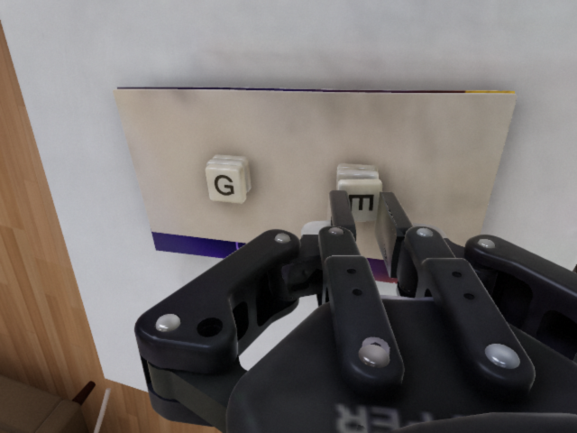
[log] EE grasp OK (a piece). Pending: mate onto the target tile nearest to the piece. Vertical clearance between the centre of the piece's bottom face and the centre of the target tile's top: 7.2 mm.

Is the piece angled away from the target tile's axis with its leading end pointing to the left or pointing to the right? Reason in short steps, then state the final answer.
Leading end at (358, 198)
10 mm back along its center line: (361, 207)
If it were straight, that would be at (355, 209)
The difference has a component of 5.0 px to the right
At about 2.32 px/mm, that's 5.0 / 2.32 = 2.2 mm
Its tail end leans asin(2.2 / 10) = 13° that way, so its leading end points to the left
Final answer: left
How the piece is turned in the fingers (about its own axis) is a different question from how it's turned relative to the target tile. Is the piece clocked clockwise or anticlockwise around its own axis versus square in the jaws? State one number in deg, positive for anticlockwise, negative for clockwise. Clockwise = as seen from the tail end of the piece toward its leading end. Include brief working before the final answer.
Across its leading end, its midline runs from (337, 198) to (379, 198)
Square in the fingers, that would run from (337, 198) to (379, 199)
So it's rolled about 2° anticlockwise
Final answer: 2
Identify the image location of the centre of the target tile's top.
(356, 192)
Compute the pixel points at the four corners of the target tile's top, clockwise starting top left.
(336, 172), (378, 175), (375, 212), (335, 208)
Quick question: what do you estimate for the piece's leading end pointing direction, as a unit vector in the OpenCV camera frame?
[0.04, -0.44, 0.90]
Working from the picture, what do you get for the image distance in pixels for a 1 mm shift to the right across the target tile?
2.1
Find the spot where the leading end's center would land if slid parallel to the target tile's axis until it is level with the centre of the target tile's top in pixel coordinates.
(360, 191)
